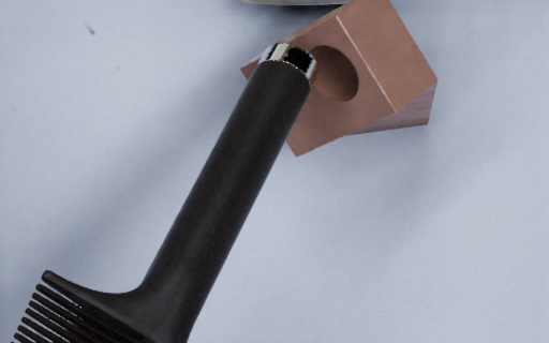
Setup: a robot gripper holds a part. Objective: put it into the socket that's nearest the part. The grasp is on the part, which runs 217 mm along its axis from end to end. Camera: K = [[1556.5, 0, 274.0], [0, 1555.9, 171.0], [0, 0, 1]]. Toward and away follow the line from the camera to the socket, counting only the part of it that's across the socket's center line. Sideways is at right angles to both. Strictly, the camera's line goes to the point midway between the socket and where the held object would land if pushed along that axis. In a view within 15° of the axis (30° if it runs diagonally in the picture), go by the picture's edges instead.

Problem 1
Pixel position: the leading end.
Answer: (292, 60)
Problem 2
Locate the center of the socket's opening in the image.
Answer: (332, 73)
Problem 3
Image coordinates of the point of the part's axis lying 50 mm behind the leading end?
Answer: (235, 175)
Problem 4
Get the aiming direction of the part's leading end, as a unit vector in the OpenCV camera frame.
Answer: [0.35, -0.74, 0.57]
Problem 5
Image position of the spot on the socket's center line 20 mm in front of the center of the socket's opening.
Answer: (295, 101)
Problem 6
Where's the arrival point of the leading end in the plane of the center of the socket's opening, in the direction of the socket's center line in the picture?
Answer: (317, 42)
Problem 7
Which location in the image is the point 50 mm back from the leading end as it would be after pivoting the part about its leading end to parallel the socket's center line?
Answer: (192, 132)
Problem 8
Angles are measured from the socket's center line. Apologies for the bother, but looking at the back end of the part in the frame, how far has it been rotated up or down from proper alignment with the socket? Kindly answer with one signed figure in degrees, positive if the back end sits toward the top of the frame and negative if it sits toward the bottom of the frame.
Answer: -21°
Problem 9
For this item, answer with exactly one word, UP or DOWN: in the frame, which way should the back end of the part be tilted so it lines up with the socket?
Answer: UP
